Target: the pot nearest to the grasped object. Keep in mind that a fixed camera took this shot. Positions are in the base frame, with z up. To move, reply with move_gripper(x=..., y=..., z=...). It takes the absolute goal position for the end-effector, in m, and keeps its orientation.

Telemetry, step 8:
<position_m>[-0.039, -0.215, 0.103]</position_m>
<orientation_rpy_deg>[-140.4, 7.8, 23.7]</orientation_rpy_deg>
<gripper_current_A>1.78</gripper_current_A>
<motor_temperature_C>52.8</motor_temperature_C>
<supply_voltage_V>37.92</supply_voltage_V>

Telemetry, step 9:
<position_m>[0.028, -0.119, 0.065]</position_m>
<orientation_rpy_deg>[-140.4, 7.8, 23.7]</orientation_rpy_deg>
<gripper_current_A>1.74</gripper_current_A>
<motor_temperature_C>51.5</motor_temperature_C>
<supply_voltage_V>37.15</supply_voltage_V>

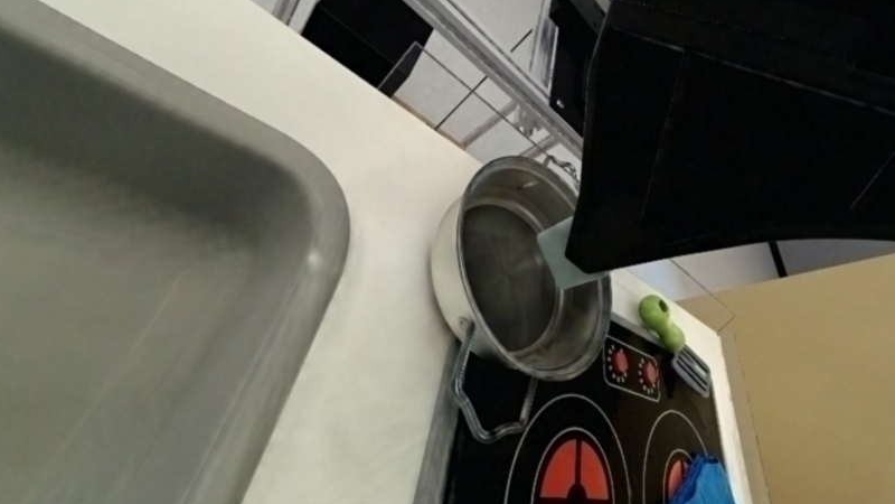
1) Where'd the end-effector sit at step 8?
[-0.039, -0.215, 0.103]

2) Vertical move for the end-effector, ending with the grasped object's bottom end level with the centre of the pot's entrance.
move_gripper(x=0.028, y=-0.119, z=0.052)

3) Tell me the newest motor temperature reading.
51.5 C
